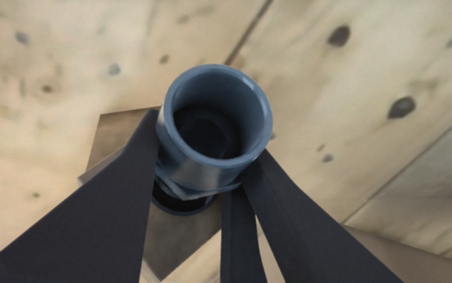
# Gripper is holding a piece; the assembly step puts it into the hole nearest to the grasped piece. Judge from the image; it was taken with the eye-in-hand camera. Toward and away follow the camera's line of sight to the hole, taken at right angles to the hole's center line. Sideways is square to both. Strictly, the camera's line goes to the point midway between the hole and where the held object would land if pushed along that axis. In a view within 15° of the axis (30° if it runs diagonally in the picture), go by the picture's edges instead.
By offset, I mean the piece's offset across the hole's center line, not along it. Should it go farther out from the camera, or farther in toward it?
Farther in toward the camera, 1.8 mm.
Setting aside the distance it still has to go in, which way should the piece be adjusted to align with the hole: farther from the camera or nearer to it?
Nearer
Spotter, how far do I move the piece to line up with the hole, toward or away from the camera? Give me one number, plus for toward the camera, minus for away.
+1.8 mm
